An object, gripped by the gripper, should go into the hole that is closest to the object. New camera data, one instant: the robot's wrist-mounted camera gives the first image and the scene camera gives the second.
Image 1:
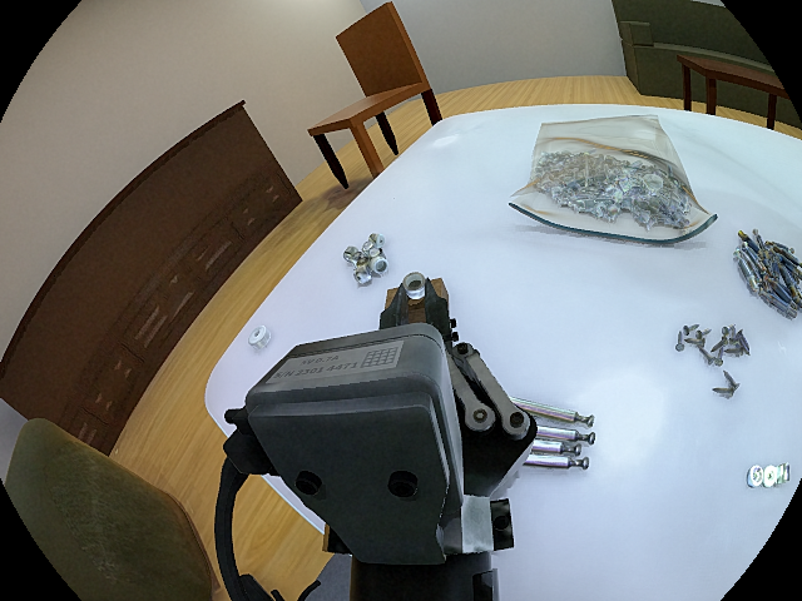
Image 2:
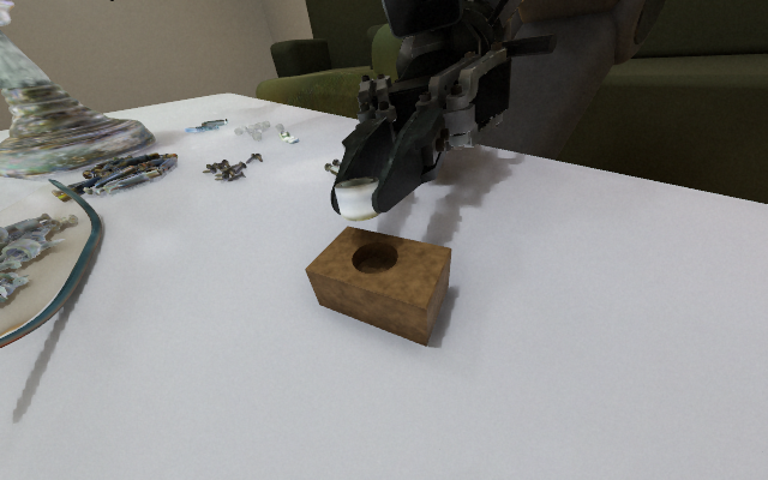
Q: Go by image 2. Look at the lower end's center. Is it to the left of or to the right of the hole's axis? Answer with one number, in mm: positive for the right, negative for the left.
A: -2

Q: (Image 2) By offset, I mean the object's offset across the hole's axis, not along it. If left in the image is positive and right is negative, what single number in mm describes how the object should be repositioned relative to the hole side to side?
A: -2 mm

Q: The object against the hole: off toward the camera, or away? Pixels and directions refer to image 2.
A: away

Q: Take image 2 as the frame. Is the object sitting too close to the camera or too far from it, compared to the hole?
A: Too far

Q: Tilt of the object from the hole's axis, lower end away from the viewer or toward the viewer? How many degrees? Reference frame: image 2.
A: toward, 13.2°

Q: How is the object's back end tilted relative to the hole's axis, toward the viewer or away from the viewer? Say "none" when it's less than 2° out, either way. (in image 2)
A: away

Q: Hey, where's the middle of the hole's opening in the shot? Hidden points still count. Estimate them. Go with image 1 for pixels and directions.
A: (414, 296)

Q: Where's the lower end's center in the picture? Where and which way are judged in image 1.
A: (417, 291)

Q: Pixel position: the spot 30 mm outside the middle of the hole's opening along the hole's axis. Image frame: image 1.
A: (398, 266)

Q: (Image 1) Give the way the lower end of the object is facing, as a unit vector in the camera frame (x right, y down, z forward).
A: [0.25, 0.52, 0.82]

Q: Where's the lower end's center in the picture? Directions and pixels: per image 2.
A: (363, 215)

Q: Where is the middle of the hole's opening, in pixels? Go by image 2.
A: (374, 256)

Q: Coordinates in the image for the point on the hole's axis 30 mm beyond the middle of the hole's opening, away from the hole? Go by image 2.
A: (361, 174)

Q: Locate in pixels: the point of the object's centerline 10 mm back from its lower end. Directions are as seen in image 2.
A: (357, 187)

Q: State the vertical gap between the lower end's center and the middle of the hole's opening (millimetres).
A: 11 mm

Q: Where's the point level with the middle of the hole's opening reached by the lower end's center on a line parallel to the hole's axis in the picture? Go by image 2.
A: (367, 240)

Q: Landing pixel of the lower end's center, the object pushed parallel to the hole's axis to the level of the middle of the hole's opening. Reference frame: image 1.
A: (423, 301)

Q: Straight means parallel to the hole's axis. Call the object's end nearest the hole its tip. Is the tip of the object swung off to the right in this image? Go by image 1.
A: No.

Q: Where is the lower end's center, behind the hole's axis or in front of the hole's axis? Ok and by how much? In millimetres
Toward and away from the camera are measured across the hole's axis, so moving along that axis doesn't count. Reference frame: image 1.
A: in front, 9 mm
